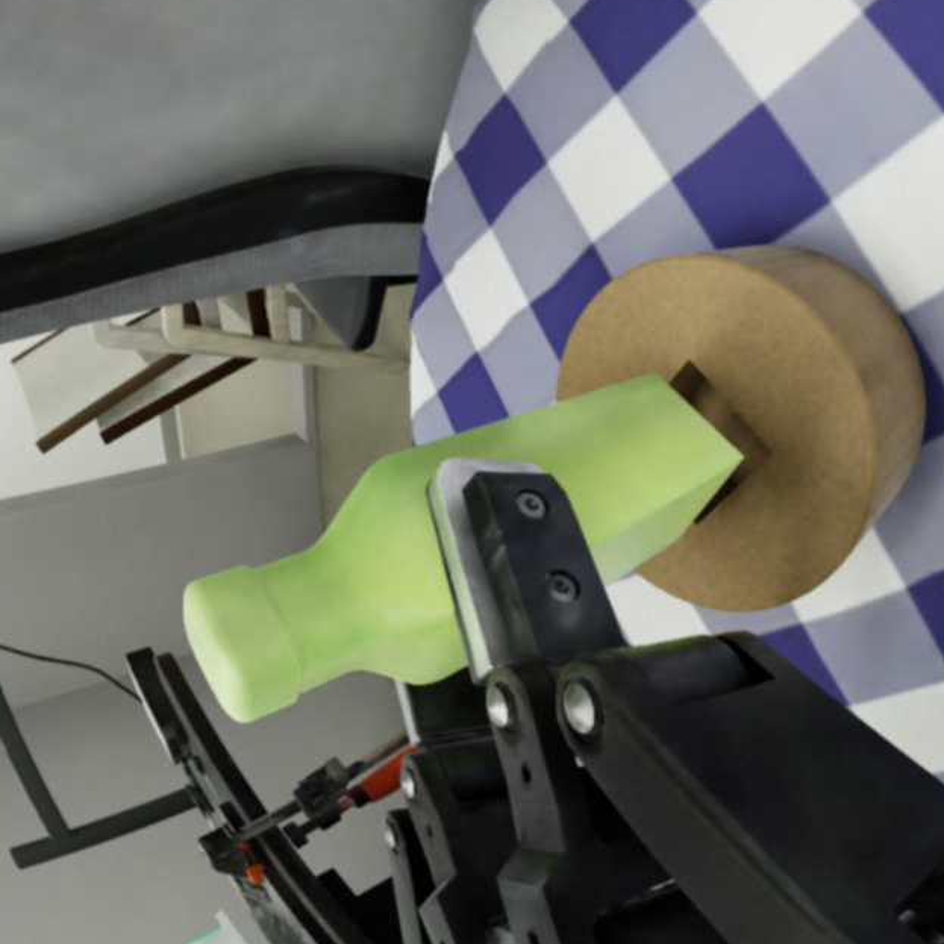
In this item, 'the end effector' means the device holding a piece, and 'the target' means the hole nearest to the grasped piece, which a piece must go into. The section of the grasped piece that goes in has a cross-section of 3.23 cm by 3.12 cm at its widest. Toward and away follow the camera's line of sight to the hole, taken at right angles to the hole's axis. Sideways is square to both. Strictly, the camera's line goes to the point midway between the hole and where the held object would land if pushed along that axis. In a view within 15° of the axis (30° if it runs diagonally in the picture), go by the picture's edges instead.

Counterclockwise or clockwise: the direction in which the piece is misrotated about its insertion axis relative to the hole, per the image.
counterclockwise

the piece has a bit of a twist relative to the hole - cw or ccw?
ccw

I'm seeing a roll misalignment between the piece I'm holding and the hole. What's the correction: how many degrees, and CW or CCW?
6° CW

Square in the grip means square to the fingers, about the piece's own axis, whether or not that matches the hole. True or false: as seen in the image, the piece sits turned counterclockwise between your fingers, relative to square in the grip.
True

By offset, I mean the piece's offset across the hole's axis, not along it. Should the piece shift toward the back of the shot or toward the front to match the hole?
Toward the back

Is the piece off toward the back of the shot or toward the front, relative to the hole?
Toward the front

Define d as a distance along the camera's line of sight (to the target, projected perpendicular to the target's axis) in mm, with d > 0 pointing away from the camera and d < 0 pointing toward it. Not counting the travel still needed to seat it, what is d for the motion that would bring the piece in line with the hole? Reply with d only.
2.5
